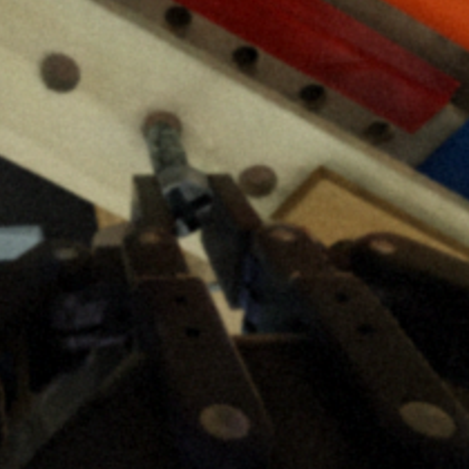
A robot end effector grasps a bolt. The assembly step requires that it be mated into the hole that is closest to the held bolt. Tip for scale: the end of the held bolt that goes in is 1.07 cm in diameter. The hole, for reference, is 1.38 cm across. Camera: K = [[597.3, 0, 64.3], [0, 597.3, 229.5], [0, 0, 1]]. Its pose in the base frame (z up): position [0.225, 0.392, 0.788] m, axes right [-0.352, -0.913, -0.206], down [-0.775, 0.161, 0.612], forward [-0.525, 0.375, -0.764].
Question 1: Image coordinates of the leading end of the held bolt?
(159, 129)
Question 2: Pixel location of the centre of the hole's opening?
(162, 129)
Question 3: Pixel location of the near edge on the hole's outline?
(165, 111)
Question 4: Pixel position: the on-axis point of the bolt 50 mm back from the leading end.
(183, 207)
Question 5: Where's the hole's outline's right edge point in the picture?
(182, 132)
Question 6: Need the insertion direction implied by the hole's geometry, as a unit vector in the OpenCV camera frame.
[0.21, -0.61, 0.76]
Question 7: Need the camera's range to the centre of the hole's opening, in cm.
21.6 cm
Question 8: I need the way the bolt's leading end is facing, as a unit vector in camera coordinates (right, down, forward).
[0.00, -0.57, 0.82]
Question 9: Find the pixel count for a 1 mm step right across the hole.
2.9
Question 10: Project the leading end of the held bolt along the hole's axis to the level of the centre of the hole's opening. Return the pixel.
(160, 123)
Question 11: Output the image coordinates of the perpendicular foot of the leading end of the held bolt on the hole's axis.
(161, 135)
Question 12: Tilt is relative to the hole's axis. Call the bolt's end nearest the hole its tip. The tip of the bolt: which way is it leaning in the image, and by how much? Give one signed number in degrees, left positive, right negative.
12°
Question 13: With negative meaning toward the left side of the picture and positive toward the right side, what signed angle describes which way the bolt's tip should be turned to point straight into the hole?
+12°
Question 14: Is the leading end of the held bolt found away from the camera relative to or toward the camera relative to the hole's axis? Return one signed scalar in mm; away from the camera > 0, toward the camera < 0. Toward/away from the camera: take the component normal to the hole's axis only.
-2.2
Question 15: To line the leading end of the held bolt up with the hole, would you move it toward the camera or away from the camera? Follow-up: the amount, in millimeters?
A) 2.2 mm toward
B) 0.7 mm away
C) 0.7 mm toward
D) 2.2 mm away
D
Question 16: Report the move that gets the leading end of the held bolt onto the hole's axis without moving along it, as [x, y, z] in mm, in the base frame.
[-2.4, 0.1, 0.0]
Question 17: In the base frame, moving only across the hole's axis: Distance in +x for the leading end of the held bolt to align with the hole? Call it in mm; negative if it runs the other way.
-2.4
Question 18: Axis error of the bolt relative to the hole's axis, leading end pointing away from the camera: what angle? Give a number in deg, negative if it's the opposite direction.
5
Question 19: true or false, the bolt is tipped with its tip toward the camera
false
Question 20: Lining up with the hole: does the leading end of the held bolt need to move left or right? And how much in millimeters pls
Right, 0.9 mm
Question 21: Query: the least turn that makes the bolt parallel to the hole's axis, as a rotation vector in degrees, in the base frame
[-13, 0, 0]
